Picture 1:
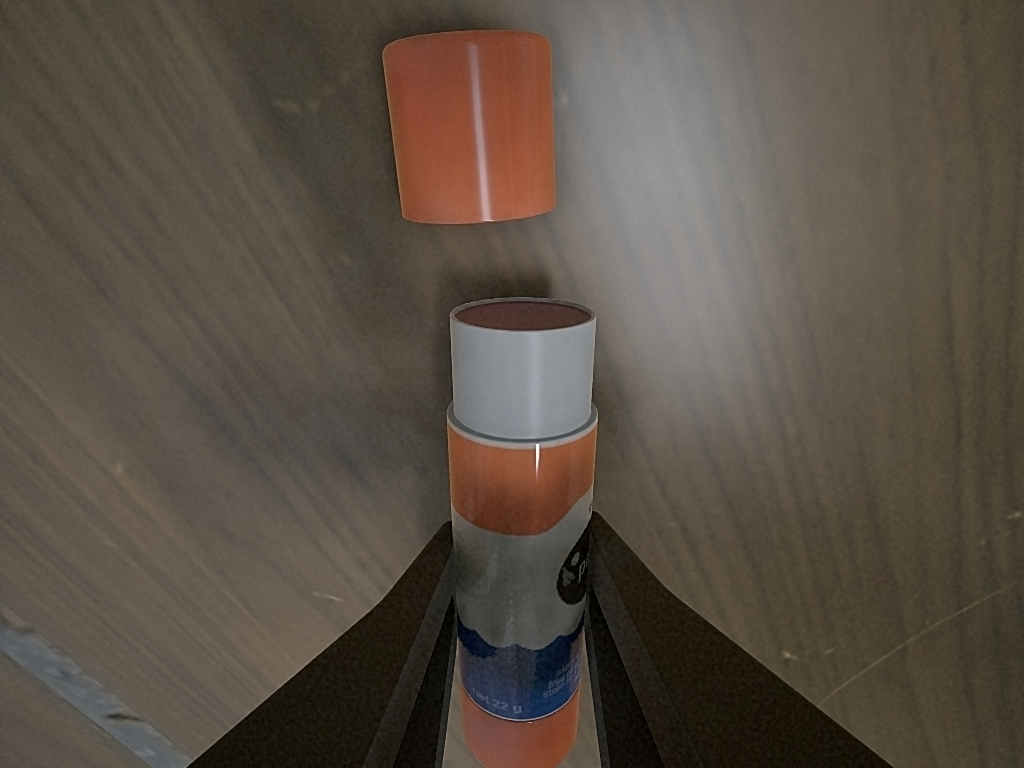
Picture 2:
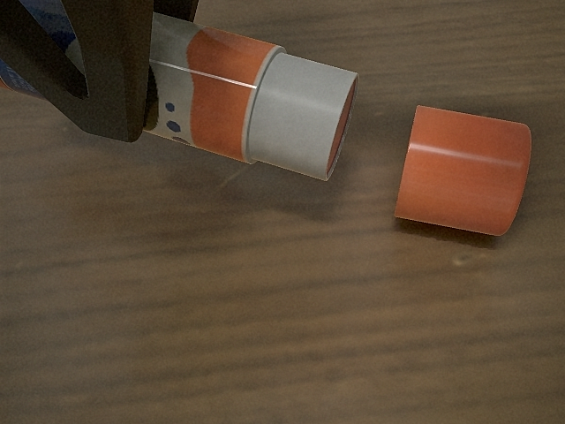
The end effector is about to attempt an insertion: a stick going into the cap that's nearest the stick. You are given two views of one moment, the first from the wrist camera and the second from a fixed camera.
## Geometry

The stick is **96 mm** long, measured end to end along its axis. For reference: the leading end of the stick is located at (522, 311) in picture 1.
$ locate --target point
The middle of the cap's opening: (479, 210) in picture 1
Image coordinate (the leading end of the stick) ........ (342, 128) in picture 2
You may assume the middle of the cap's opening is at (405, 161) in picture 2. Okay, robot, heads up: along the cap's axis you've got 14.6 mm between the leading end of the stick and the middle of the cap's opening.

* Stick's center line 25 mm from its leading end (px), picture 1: (521, 445)
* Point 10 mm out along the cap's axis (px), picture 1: (483, 265)
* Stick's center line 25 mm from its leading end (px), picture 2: (237, 98)
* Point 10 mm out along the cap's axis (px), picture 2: (364, 154)
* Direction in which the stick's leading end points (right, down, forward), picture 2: [0.94, 0.30, -0.16]
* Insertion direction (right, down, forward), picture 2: [0.96, 0.20, -0.21]
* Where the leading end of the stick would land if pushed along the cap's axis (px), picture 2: (409, 140)
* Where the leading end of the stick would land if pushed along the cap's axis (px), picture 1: (518, 221)

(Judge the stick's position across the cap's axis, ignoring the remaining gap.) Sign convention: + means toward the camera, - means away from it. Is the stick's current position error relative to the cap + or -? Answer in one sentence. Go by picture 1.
The error is +.

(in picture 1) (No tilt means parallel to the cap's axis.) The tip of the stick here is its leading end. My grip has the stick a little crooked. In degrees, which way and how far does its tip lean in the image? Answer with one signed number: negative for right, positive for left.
-3°

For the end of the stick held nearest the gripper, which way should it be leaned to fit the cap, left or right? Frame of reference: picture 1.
right

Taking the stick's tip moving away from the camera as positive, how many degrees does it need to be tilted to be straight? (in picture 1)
-6°

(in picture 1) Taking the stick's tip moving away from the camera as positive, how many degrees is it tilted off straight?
6°
